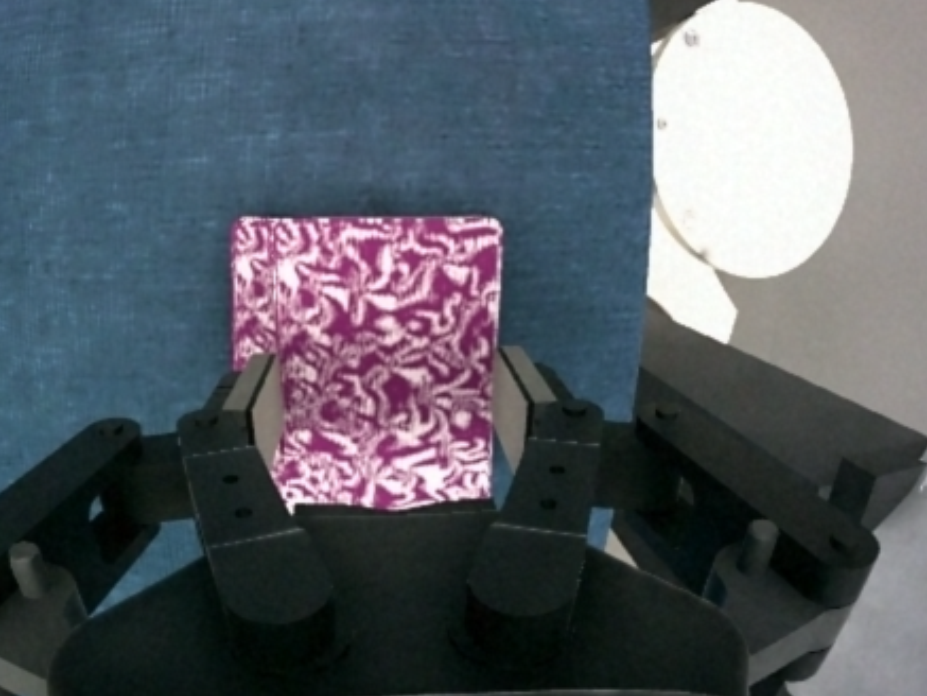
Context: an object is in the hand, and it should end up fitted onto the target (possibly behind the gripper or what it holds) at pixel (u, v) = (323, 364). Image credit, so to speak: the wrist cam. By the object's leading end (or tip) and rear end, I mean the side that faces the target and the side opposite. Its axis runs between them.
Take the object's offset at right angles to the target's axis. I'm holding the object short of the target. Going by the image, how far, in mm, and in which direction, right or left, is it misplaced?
18.7 mm, right
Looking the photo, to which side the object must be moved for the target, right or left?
Left
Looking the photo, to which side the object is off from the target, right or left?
Right
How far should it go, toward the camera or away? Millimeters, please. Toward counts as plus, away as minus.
-3.8 mm
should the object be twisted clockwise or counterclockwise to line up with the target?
clockwise
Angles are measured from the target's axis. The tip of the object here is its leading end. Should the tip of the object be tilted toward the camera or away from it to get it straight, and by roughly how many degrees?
Away from the camera, 5°
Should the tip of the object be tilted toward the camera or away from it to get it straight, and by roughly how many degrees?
Away from the camera, 5°
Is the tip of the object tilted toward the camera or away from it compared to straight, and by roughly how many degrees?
Toward the camera, 5°
